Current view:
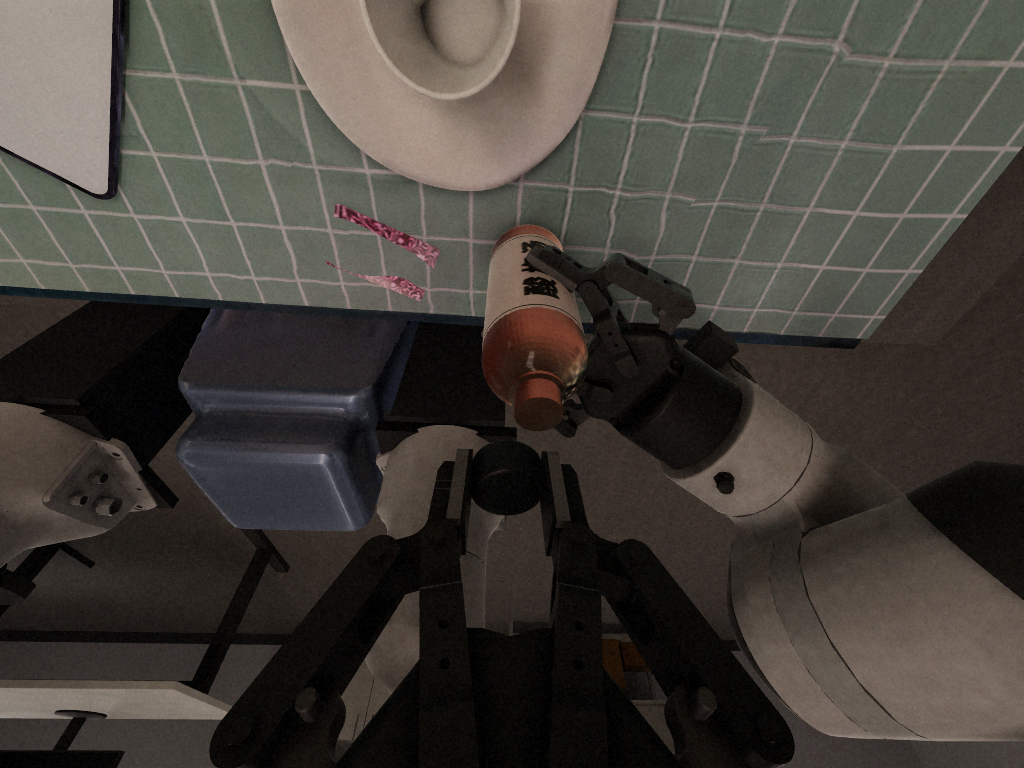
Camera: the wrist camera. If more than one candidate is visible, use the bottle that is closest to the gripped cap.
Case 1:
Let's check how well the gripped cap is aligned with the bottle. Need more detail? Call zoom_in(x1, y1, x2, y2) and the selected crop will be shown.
zoom_in(410, 350, 620, 560)
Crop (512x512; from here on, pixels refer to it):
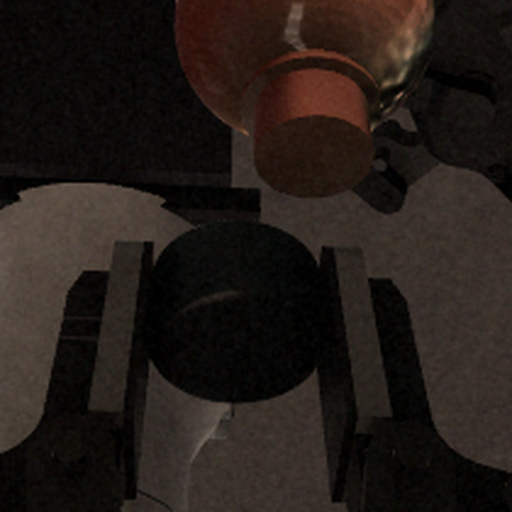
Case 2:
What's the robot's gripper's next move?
Swing the gripped cap's rear end 7 degrees farther from the camera, pivoting on its leading end. Shift the gripped cap 15.9 mm right and 1.4 mm farther from the camera. Then slide it straight on.
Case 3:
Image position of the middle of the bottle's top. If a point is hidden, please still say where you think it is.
(314, 158)
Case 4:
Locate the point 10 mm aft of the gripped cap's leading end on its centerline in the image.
(236, 323)
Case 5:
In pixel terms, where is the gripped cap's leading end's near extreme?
(231, 218)
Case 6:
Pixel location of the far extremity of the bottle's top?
(314, 198)
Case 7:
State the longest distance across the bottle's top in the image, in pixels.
120
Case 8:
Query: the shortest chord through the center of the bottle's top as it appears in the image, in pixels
83
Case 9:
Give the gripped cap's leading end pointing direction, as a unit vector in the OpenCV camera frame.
[-0.01, -0.58, 0.82]
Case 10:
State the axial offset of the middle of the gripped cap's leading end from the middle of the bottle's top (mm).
31.3
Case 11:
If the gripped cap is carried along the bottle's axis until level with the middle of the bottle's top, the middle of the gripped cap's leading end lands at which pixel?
(237, 156)
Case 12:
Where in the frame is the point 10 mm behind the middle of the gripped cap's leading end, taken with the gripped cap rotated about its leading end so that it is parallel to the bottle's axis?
(235, 327)
